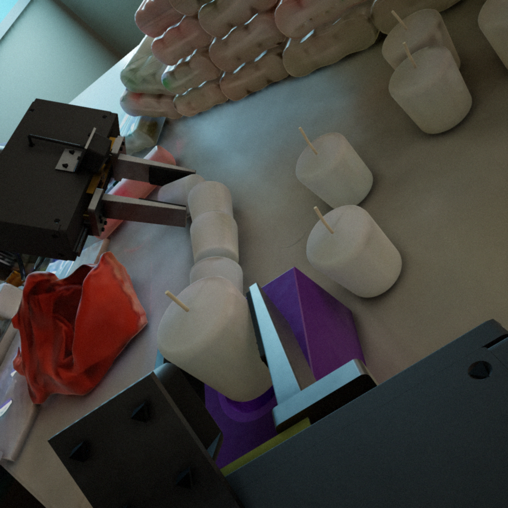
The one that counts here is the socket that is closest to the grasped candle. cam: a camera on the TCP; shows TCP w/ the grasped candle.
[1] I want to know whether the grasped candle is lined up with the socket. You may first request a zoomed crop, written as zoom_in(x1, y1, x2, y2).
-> zoom_in(80, 210, 340, 470)
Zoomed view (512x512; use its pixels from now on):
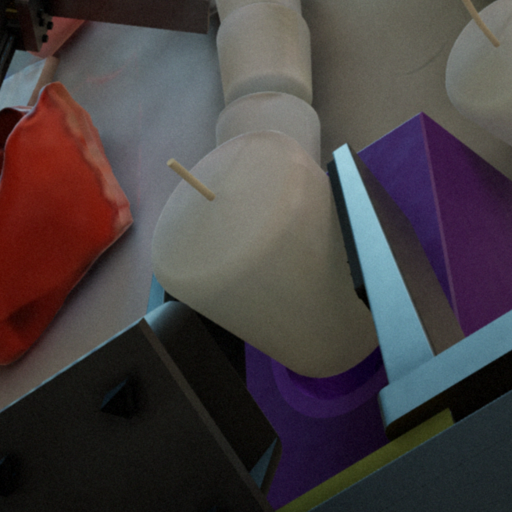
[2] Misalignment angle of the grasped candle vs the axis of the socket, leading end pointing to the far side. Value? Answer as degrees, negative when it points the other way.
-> 1
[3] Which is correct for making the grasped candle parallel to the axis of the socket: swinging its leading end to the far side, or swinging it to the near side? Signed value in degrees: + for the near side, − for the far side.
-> 1
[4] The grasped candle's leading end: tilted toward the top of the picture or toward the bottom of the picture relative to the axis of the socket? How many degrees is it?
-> 9° down
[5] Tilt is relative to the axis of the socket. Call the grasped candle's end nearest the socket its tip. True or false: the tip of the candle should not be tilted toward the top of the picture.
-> False
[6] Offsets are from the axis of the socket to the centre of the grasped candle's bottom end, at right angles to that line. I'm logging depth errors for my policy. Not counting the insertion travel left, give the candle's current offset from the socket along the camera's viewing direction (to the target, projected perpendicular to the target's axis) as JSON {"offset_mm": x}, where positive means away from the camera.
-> {"offset_mm": -6.3}
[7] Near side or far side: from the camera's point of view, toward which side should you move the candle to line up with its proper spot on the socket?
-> Far side
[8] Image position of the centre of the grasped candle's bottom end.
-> [343, 308]
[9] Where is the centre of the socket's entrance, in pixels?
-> [342, 314]
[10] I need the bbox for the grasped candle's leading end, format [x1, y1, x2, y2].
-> [282, 241, 407, 380]
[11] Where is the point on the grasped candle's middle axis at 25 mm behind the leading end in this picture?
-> [273, 249]
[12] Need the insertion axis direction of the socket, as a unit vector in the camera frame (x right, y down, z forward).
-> [0.67, 0.50, 0.56]
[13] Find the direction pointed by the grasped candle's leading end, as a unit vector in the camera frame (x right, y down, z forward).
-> [0.58, 0.61, 0.54]
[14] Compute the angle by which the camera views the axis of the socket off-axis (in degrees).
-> 49
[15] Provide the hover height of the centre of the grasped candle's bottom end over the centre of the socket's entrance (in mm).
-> 6.2
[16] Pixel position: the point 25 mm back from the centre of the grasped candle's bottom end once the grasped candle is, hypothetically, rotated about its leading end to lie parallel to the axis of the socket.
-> [262, 264]
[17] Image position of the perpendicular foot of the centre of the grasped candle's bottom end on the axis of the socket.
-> [324, 304]
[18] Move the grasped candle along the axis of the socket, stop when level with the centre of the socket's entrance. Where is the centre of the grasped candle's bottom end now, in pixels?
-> [361, 318]
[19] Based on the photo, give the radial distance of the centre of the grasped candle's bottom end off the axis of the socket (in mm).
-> 6.4
